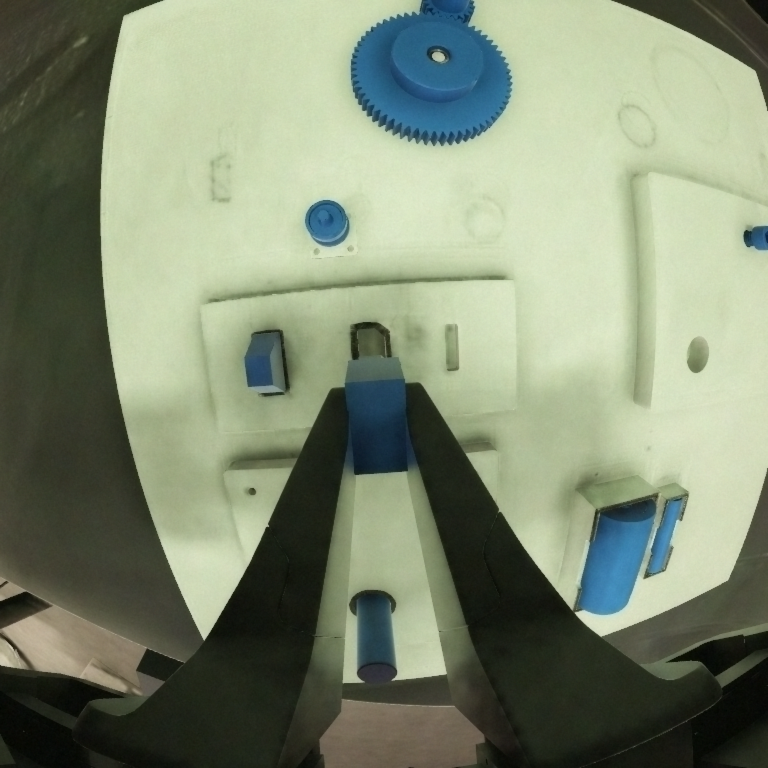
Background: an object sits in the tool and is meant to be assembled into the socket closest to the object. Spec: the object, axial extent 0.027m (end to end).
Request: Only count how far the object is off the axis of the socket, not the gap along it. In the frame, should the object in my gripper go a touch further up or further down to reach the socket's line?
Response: up
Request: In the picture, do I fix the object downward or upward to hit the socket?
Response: Fix it upward in the picture.
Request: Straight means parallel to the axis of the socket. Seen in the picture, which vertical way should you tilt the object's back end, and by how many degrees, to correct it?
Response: Up, 6.2°
